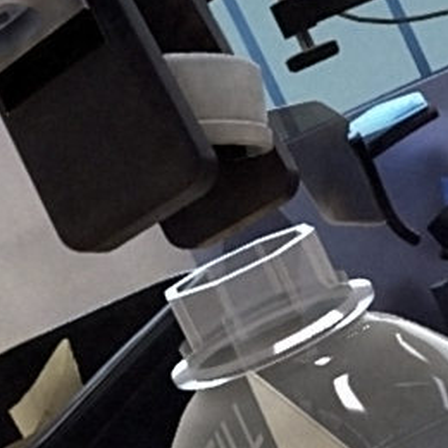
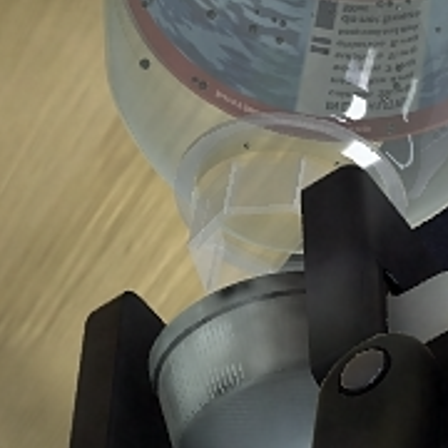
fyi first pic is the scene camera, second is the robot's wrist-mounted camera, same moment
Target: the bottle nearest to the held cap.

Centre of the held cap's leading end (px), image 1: (171, 157)
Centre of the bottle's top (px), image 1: (237, 260)
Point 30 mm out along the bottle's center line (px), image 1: (140, 64)
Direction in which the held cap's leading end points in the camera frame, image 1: [0.09, 0.98, 0.16]
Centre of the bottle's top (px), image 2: (278, 265)
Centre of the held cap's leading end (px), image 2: (267, 343)
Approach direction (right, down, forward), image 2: [0.13, -0.78, 0.61]
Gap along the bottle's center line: 17 mm
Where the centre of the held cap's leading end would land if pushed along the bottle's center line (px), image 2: (286, 239)
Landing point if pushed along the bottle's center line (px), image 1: (222, 262)

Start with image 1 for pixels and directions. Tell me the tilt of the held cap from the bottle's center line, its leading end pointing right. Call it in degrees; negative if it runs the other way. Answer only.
-21

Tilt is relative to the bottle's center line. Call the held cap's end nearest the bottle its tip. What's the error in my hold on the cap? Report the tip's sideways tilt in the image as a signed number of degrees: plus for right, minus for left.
-21°

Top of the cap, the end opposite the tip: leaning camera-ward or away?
Away

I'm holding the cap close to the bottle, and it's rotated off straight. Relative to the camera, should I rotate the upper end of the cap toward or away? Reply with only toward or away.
toward

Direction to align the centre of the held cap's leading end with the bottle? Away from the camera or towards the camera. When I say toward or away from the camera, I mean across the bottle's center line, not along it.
Towards

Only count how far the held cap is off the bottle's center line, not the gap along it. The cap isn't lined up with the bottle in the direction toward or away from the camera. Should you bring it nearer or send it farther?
Nearer

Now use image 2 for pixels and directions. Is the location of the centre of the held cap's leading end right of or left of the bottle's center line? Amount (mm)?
0 mm

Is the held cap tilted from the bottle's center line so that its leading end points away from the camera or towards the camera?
Towards

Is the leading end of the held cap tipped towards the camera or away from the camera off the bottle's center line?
Towards
